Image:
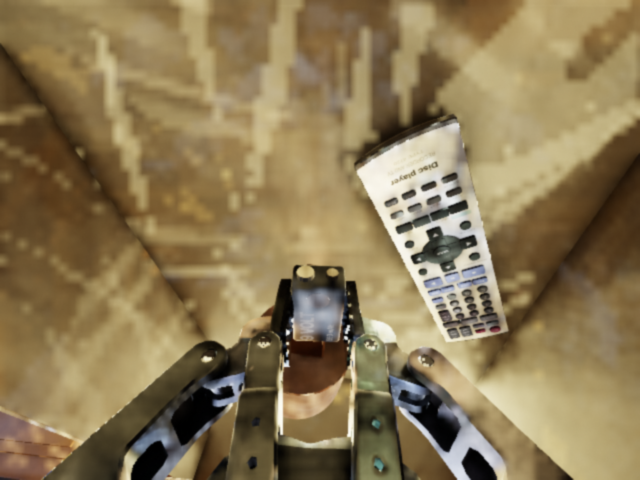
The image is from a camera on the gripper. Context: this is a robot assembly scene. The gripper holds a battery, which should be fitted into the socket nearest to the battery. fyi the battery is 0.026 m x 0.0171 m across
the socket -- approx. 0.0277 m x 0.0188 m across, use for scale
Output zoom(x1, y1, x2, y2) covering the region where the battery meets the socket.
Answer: zoom(230, 260, 350, 380)
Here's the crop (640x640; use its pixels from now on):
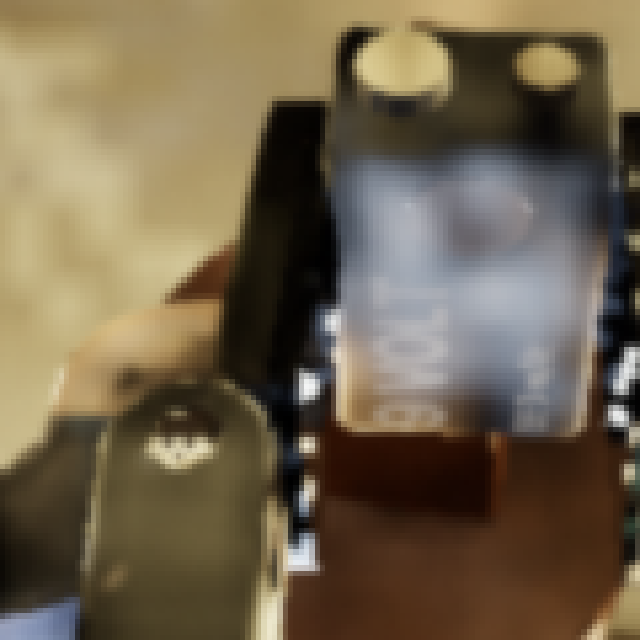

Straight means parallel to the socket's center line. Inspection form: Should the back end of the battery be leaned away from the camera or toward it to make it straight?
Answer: The back end should be leaned 2° toward the camera.

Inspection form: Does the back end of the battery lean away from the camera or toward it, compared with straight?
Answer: The back end leans 2° away from the camera.

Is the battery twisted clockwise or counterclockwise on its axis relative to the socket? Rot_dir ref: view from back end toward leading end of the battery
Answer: counterclockwise

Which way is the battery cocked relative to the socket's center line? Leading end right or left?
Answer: right

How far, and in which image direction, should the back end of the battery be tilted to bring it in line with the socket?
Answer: 5° to the right

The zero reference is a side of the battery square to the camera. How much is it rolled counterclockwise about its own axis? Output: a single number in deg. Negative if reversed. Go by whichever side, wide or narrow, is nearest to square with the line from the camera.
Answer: 1

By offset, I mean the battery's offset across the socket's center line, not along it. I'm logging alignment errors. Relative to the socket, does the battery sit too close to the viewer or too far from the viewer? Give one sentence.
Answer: It sits too far from the viewer.

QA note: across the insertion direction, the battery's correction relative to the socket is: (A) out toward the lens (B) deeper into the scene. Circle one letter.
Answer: A
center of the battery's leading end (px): (461, 369)
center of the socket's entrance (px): (386, 423)
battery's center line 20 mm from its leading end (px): (466, 257)
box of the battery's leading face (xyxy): [337, 301, 581, 443]
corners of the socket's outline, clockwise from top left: (282, 330), (514, 367), (499, 524), (245, 484)
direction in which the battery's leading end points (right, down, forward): [-0.03, 0.78, 0.63]
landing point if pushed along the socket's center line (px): (453, 408)
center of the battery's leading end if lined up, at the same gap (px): (391, 384)
